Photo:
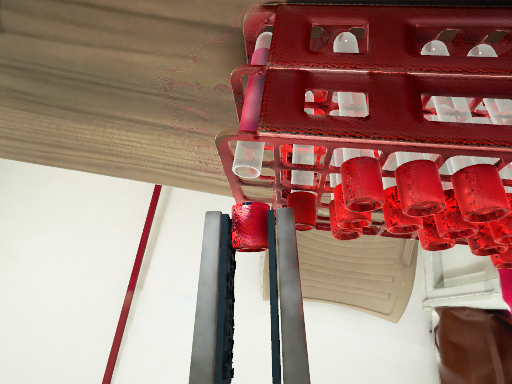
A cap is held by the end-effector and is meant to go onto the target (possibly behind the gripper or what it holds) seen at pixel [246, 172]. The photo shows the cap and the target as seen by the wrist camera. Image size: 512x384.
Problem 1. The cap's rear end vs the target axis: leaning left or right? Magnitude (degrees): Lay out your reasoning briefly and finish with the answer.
Leading end at (250, 206)
10 mm back along its center line: (251, 232)
If it were straight, that would be at (246, 231)
The difference has a component of 4.6 px right
At about 2.73 px/mm, that's 4.6 / 2.73 = 1.7 mm
Its rear end leans asin(1.7 / 10) = 10° that way, so its leading end points left
Answer: right, 10 degrees
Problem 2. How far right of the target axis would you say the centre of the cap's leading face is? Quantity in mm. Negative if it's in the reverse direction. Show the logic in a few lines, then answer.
Leading end at (250, 206), target at (246, 172)
Gap along the axis ≈ 13.9 mm
Pushed straight on, it lands at (255, 173)
Its miss has a component of 9.5 px right
Scale that way ≈ 2.55 px/mm
Offset = 9.5 / 2.55 = 3.7 mm
Answer: 3.7
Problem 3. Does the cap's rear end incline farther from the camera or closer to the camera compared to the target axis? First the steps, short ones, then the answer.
Leading end at (250, 206)
10 mm back along its center line: (251, 232)
If it were straight, that would be at (246, 231)
The difference has a component of 0.8 px farther from the camera
At about 0.77 px/mm, that's 0.8 / 0.77 = 1.0 mm
Its rear end leans asin(1.0 / 10) = 6° that way, so its leading end points closer to the camera
Answer: farther
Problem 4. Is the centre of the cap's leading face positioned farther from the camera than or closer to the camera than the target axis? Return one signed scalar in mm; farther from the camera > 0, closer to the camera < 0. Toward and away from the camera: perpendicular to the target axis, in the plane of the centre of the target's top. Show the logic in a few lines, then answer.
Leading end at (250, 206), target at (246, 172)
Gap along the axis ≈ 13.9 mm
Pushed straight on, it lands at (255, 173)
Its miss has a component of 0.1 px farther from the camera
Scale that way ≈ 1.13 px/mm
Offset = 0.1 / 1.13 = 0.1 mm
Answer: 0.1
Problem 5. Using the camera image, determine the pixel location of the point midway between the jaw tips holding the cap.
(251, 221)
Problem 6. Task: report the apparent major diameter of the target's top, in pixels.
29 px
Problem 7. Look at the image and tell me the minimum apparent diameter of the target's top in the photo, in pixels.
13 px
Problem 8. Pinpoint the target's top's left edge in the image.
(231, 169)
